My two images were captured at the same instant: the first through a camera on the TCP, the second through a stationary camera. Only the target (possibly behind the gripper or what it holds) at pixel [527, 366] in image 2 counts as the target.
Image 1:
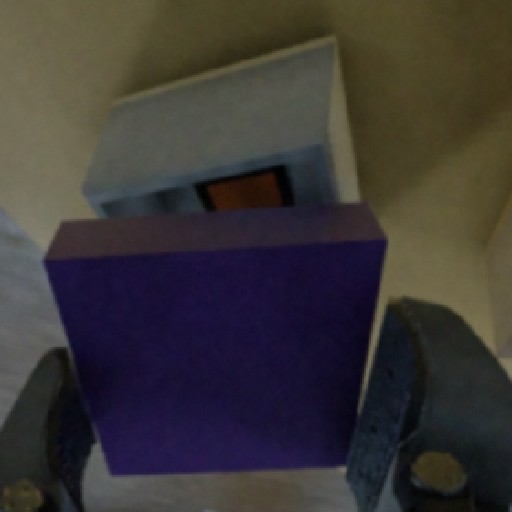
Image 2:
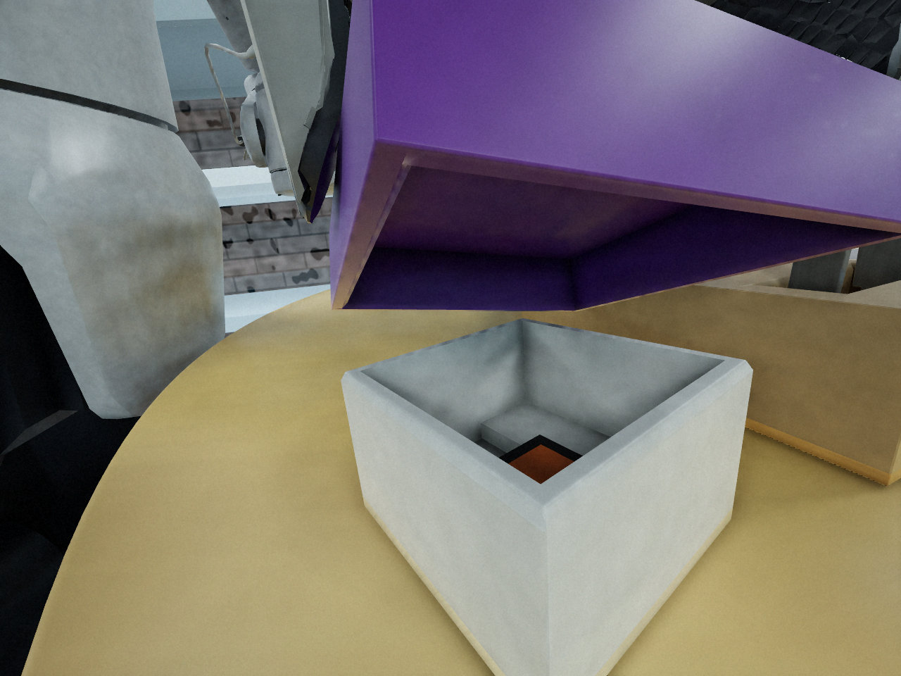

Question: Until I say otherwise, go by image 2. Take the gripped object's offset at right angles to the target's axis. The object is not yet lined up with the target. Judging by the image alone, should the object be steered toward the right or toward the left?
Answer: Toward the left

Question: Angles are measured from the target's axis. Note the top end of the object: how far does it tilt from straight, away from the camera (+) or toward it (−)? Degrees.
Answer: 21°

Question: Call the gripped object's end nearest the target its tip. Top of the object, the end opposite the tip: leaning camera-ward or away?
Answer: Away

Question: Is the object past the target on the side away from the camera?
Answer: No

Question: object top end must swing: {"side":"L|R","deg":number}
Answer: {"side":"R","deg":2}

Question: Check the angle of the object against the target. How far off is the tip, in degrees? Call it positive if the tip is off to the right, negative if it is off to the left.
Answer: +2°
